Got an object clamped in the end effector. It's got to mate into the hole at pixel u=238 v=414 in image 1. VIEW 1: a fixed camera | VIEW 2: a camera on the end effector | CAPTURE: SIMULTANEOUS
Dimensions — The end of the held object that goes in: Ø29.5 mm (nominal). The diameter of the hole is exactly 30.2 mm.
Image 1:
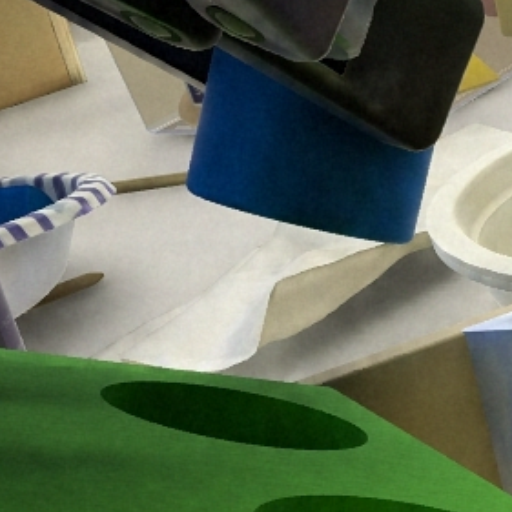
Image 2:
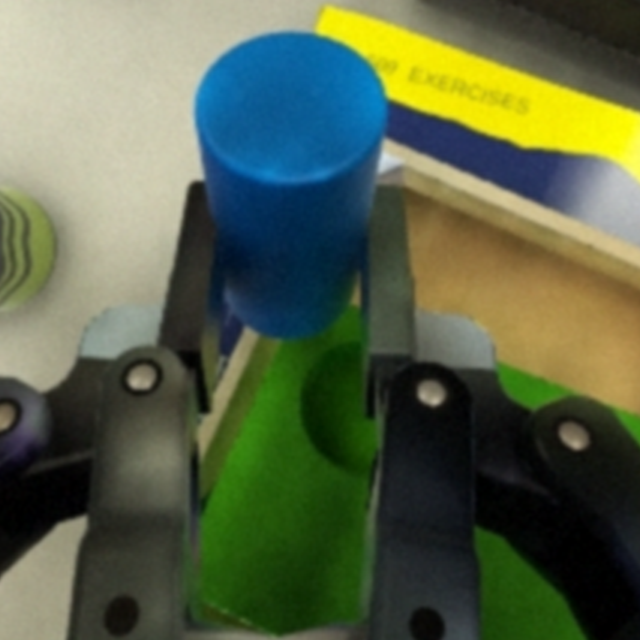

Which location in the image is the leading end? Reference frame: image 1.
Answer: (300, 218)
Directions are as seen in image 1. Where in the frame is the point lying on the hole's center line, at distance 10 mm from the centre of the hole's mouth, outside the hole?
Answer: (255, 332)
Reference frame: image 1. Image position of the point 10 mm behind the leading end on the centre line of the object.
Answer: (316, 144)
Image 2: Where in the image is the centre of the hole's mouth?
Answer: (365, 404)
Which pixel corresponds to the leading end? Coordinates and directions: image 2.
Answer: (289, 277)
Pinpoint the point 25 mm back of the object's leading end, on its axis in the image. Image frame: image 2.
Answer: (289, 217)
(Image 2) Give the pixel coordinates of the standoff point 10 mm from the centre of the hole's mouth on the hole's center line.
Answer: (368, 390)
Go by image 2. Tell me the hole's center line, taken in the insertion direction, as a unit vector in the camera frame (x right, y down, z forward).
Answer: [0.00, 0.52, 0.85]
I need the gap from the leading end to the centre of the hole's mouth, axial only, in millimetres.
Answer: 22
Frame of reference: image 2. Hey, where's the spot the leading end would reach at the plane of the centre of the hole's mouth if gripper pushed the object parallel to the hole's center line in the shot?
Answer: (290, 317)
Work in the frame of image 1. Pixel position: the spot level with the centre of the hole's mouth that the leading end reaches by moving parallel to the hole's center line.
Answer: (267, 378)
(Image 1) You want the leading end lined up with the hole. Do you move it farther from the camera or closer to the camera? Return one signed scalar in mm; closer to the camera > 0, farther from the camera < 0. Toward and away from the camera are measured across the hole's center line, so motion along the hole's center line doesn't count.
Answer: 27
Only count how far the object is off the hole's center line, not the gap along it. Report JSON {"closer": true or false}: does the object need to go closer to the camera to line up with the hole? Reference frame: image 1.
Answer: {"closer": true}
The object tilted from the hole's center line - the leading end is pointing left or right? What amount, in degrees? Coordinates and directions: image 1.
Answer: 1° left
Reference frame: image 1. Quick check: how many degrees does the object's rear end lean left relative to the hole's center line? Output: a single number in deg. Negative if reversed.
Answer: -1
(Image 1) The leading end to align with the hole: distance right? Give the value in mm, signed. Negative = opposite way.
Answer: -3
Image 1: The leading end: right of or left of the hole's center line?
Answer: Right
